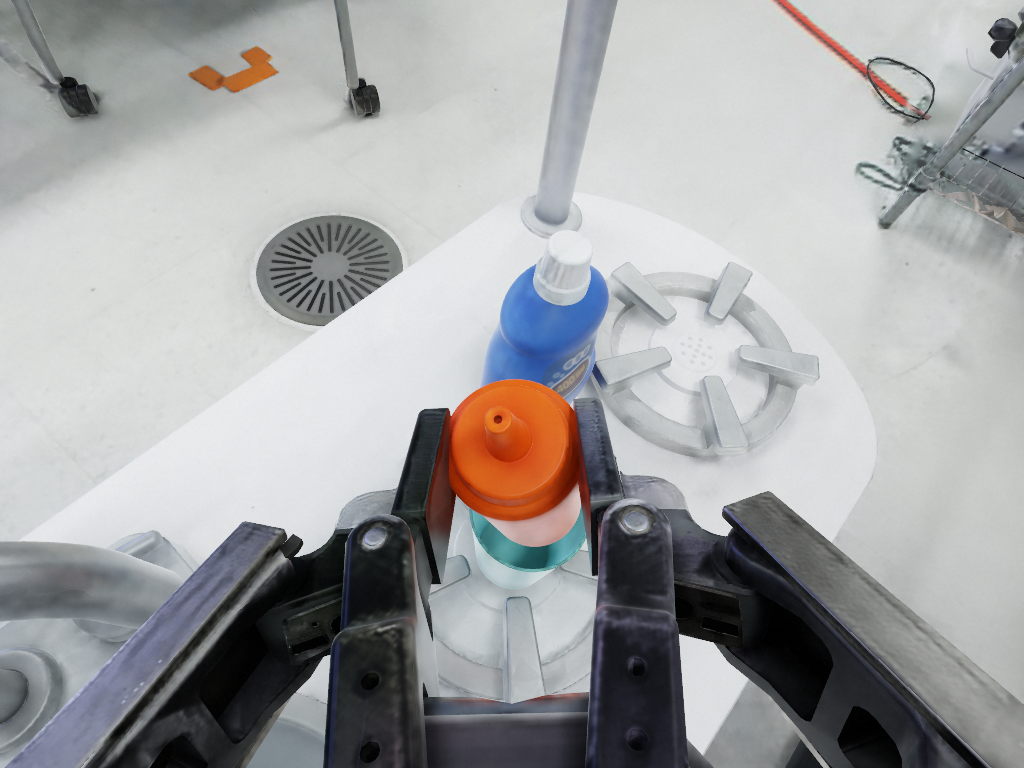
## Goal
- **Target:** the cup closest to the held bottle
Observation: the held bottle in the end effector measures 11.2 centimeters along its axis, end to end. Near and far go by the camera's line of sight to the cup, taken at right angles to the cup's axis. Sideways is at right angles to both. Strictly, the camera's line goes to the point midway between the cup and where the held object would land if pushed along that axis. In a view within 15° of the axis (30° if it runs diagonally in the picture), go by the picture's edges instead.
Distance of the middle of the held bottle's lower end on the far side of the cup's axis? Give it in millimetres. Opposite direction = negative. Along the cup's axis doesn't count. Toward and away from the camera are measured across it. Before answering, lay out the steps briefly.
Leading end at [534, 499], cup at [530, 509]
Gap along the axis ≈ 13.1 mm
Pushed straight in, it lands at [530, 509]
Its miss has a component of 0.7 px closer to the camera
Scale that way ≈ 2.42 px/mm
Offset = 0.7 / 2.42 = 0.3 mm
=> -0.3
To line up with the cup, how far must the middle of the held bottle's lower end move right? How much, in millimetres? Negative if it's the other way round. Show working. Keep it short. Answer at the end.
Leading end at [534, 499], cup at [530, 509]
Gap along the axis ≈ 13.1 mm
Pushed straight in, it lands at [530, 509]
Its miss has a component of 0.1 px left
Scale that way ≈ 2.53 px/mm
Offset = 0.1 / 2.53 = 0.0 mm
=> 0.0
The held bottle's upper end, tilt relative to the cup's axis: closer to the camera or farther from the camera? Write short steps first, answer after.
Leading end at [534, 499]
50 mm back along its center line: [524, 474]
If it were straight, that would be at [556, 446]
The difference has a component of 36.2 px closer to the camera
At about 3.05 px/mm, that's 36.2 / 3.05 = 11.9 mm
Its upper end leans asin(11.9 / 50) = 14° that way, so its leading end points farther from the camera
=> Closer
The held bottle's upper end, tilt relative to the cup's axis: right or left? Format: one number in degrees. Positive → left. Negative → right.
7
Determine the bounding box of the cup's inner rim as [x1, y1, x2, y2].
[472, 455, 587, 568]
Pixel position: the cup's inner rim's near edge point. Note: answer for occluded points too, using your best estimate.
[508, 563]
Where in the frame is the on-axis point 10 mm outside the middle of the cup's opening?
[533, 501]
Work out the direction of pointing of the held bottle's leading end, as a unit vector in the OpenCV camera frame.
[0.10, 0.33, 0.94]
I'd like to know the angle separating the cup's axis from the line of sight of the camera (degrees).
19
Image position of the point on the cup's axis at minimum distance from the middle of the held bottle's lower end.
[535, 498]
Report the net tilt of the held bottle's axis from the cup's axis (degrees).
15
